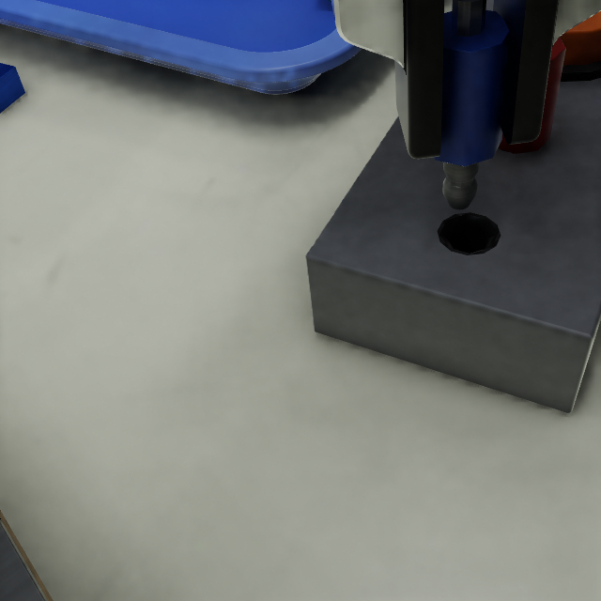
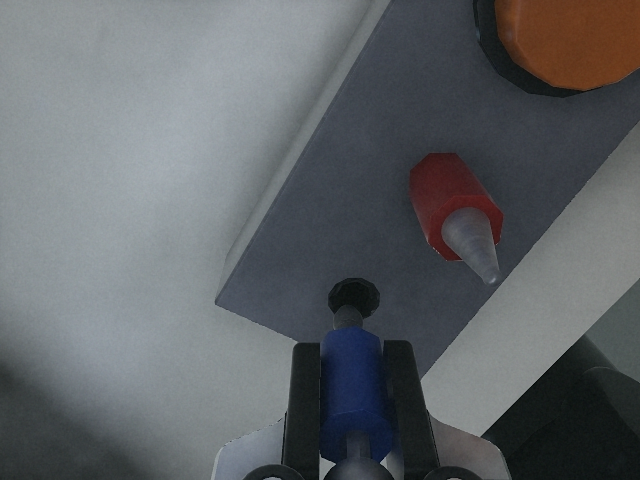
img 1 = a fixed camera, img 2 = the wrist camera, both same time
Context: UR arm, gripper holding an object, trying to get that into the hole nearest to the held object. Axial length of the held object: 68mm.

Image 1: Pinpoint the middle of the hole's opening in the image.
(468, 233)
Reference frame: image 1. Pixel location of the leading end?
(459, 203)
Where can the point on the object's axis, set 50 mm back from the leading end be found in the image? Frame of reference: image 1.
(468, 9)
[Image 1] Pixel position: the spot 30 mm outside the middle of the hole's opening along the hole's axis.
(478, 133)
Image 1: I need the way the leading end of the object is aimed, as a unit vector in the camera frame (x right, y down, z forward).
[0.11, 0.67, 0.74]
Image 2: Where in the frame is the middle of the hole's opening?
(354, 299)
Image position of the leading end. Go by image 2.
(347, 311)
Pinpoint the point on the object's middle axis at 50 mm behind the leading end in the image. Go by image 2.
(356, 456)
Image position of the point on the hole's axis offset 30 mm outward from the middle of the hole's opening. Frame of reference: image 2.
(362, 368)
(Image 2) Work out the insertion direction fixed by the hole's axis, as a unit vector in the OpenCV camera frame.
[-0.02, -0.46, 0.89]
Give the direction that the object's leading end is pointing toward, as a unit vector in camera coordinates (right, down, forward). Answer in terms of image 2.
[0.01, -0.46, 0.89]
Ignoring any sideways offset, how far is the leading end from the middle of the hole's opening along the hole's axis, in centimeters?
0.85 cm
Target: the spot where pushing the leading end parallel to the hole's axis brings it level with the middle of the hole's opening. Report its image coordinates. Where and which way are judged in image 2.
(345, 294)
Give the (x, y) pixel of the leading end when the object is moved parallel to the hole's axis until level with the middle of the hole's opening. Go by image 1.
(457, 229)
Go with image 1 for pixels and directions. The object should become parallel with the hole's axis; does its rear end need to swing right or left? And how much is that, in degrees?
right, 1°
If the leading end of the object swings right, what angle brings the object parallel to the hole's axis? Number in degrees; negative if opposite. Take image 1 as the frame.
-1
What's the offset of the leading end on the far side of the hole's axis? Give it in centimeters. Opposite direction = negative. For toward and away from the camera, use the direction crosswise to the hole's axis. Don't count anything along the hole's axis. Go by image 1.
0.10
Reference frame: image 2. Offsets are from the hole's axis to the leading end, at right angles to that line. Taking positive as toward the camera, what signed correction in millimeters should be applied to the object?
-2.1 mm
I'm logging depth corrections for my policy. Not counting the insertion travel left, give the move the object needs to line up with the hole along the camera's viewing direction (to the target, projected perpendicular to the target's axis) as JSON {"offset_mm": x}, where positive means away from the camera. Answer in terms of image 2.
{"offset_mm": 2.1}
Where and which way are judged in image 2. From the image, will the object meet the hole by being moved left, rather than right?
No
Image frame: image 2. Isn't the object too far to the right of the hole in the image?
No
